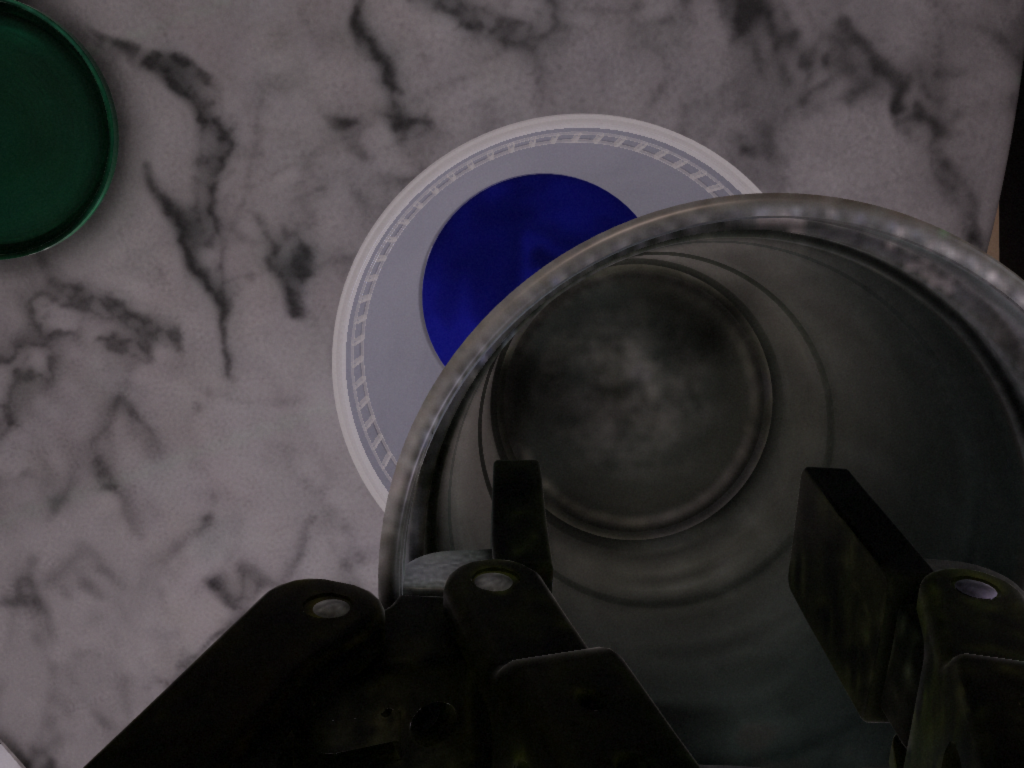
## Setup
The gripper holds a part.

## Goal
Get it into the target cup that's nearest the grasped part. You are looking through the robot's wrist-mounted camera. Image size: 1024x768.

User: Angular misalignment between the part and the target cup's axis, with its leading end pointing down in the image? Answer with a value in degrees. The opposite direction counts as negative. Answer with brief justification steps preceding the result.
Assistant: Leading end at x=633, y=401
50 mm back along its center line: x=670, y=454
If it were straight, that would be at x=674, y=460
The difference has a component of 5.8 px up in the image
At about 5.1 px/mm, that's 5.8 / 5.1 = 1.1 mm
Its tail end leans asin(1.1 / 50) = 1° that way, so its leading end points down in the image
Answer: 1
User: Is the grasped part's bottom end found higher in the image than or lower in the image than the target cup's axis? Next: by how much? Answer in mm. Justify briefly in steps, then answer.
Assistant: Leading end at x=633, y=401, target cup at x=581, y=369
Gap along the axis ≈ 1.2 mm
Pushed straight in, it lands at x=633, y=400
Its miss has a component of 32.1 px down in the image
Scale that way ≈ 4.17 px/mm
Offset = 32.1 / 4.17 = 7.7 mm
Answer: lower, 7.7 mm
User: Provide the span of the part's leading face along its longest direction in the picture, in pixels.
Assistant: 276 px
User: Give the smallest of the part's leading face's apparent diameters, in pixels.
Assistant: 270 px
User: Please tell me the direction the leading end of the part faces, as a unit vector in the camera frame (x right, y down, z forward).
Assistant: [-0.03, -0.18, 0.98]
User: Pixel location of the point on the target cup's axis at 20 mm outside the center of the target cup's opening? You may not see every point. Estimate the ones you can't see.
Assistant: x=590, y=386
